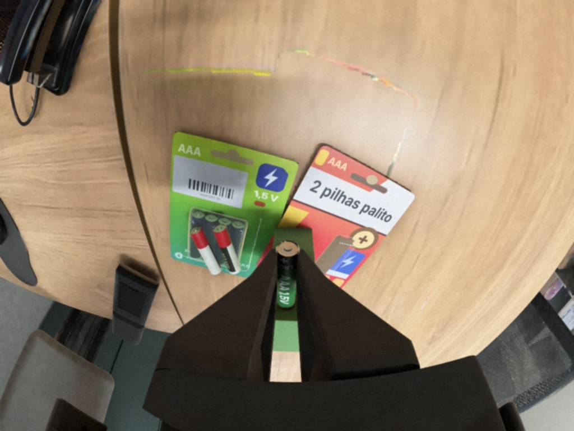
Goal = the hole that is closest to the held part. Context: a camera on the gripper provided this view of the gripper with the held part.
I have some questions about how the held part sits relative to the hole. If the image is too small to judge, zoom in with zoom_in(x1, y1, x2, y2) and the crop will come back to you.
zoom_in(240, 230, 340, 330)
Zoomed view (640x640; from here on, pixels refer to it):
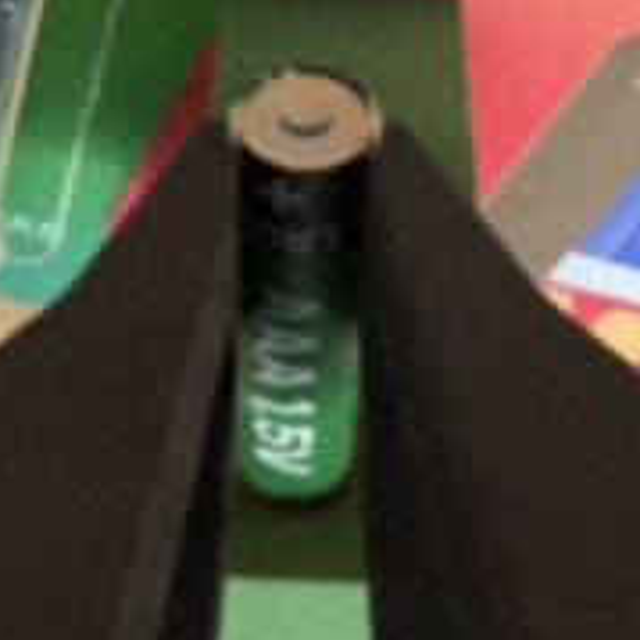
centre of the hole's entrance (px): [296, 457]
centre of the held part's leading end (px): [293, 451]
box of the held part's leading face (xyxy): [234, 403, 351, 502]
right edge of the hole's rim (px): [367, 461]
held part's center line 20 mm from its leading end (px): [298, 320]
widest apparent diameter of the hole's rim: 141 px
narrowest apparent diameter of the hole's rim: 112 px
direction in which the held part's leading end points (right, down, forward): [-0.02, 0.77, 0.64]
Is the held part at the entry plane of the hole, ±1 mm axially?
yes
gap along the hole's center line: 1 mm
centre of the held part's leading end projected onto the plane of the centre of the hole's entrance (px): [292, 455]
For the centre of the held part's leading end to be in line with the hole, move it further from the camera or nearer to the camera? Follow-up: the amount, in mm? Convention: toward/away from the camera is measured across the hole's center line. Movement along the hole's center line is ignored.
0 mm
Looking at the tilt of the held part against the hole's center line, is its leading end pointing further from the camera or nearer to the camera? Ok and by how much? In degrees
5 degrees further
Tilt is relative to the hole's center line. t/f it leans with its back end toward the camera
true
